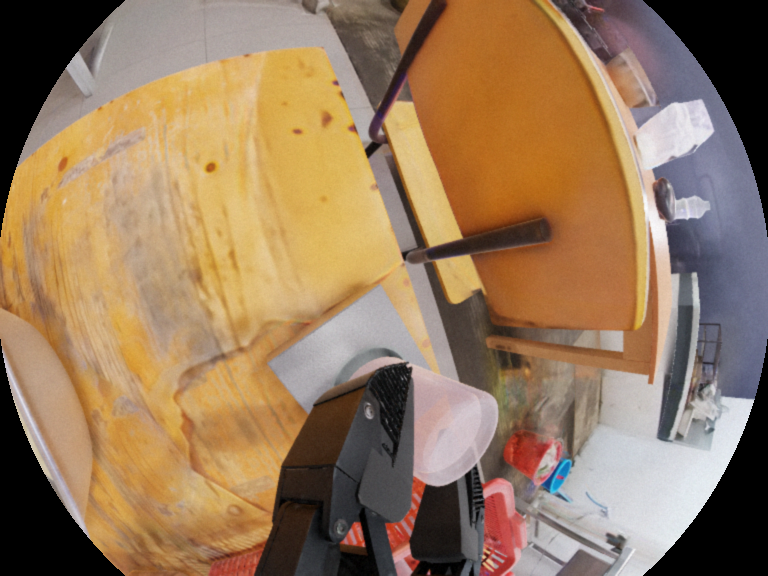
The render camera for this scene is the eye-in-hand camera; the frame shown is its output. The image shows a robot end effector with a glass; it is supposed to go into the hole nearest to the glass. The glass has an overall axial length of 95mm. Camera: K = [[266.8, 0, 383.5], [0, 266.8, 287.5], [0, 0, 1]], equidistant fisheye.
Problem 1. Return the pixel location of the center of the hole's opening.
(371, 384)

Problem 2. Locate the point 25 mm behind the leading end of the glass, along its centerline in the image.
(395, 405)

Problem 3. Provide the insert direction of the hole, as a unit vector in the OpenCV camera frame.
[-0.42, 0.02, 0.91]

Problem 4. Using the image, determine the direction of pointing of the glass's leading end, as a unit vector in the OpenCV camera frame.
[-0.47, 0.07, 0.88]

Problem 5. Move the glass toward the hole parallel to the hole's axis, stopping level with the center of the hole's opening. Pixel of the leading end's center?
(367, 385)

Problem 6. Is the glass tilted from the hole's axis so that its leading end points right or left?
Left

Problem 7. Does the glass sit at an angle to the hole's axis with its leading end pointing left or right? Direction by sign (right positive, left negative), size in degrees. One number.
-4

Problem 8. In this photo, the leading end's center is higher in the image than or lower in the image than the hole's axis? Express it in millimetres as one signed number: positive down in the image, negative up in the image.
0.4

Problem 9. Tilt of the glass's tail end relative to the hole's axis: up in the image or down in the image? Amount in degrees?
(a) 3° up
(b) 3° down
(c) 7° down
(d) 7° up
a

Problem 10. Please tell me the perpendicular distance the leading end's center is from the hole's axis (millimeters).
4.2
